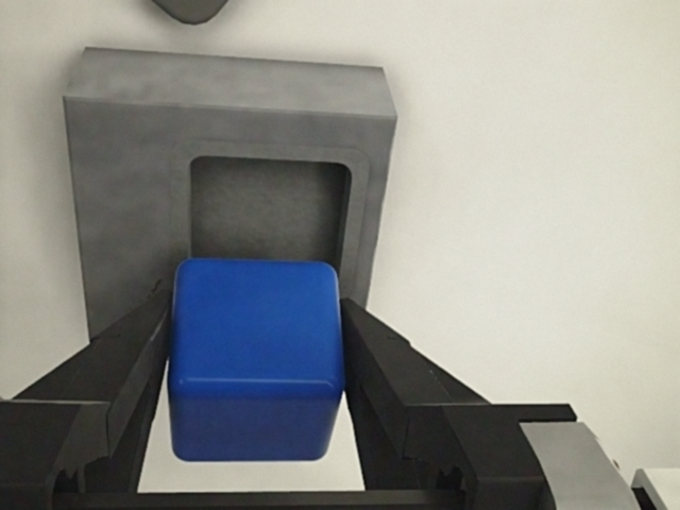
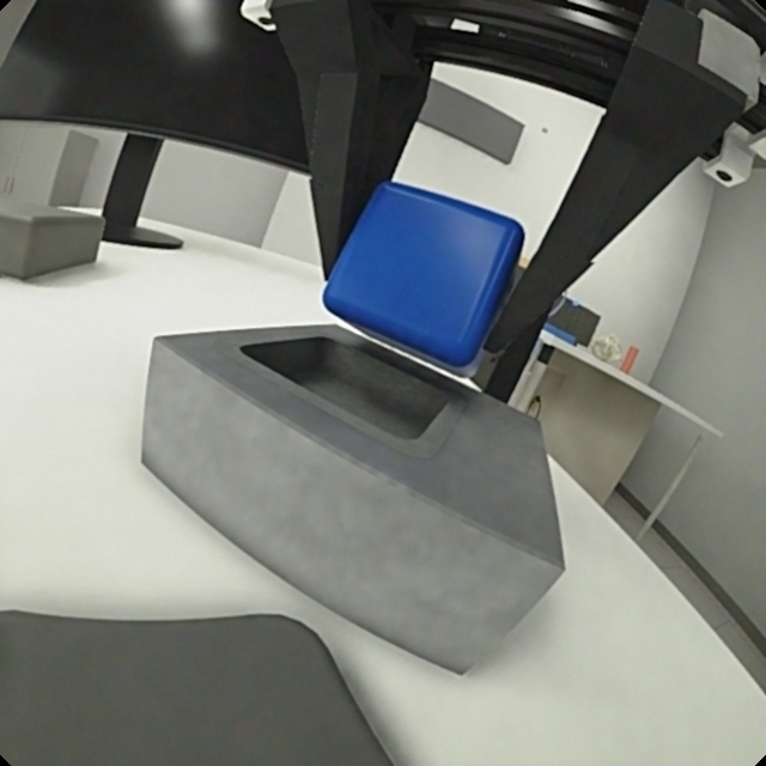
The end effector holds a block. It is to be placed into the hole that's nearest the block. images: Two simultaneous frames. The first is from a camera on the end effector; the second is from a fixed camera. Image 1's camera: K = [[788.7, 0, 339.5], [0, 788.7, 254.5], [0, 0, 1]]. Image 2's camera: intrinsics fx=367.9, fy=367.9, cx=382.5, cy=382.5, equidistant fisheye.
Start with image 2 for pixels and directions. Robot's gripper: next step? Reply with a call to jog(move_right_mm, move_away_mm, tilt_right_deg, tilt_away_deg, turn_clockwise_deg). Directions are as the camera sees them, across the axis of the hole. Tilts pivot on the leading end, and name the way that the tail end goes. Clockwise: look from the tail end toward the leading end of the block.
jog(-8.2, -18.5, -3, -14, 0)
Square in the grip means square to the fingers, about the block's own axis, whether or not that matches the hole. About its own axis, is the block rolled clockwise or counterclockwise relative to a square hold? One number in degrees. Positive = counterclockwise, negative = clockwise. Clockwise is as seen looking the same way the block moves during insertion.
-1
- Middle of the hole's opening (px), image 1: (267, 227)
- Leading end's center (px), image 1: (254, 300)
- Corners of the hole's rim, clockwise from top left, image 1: (187, 154), (354, 163), (337, 291), (188, 286)
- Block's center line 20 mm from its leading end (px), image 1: (254, 362)
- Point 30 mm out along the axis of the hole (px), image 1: (268, 299)
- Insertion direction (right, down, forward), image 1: [-0.08, -0.59, 0.80]
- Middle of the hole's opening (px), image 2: (356, 374)
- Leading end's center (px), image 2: (402, 349)
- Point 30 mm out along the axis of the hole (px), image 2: (404, 251)
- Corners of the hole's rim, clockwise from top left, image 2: (230, 346), (326, 335), (453, 396), (412, 445)
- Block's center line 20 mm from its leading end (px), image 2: (431, 285)
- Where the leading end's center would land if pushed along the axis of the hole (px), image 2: (394, 368)
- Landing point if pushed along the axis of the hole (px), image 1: (254, 286)
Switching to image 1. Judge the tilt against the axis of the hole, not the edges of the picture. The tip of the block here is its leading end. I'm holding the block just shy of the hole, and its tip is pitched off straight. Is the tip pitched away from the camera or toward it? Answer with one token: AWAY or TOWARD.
TOWARD
